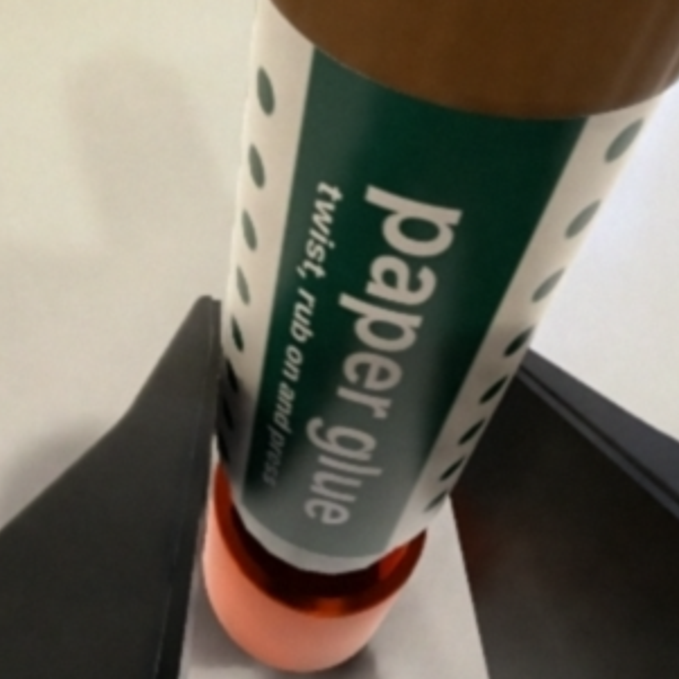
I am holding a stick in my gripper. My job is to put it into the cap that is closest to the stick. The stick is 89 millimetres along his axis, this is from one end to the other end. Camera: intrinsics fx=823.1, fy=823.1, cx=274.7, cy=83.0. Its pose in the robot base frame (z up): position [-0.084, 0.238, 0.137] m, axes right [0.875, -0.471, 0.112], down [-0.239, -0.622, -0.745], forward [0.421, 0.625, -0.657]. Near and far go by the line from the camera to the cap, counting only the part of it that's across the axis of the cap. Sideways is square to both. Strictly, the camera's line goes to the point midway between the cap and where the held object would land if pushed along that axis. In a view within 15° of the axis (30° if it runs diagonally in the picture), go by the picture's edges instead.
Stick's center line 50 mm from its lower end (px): (405, 192)
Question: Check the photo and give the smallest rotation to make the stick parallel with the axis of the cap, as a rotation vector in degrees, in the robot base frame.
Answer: [1, 1, 0]
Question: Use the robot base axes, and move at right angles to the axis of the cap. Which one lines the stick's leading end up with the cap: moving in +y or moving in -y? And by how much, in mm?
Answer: +y, 0.7 mm
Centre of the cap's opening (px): (321, 492)
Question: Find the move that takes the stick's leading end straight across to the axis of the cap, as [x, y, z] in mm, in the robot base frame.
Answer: [2.0, 0.7, 0.0]
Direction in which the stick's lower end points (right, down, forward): [-0.10, 0.75, 0.65]
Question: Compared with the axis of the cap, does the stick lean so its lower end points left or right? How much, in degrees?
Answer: Right, 1°
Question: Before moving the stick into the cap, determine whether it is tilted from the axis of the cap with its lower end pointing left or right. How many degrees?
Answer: Right, 1°
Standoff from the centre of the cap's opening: 10.8 mm
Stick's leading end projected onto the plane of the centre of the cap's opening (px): (311, 503)
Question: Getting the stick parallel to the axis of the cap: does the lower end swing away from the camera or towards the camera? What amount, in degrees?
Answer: 0°
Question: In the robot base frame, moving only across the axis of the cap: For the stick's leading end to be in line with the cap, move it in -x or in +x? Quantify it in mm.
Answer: +x, 2.0 mm
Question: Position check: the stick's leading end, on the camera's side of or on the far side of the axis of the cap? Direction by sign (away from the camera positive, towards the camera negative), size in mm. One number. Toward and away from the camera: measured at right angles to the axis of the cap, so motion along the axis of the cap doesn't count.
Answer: -2.0
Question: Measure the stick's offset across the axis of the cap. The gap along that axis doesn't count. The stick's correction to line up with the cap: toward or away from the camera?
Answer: Away
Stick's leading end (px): (323, 467)
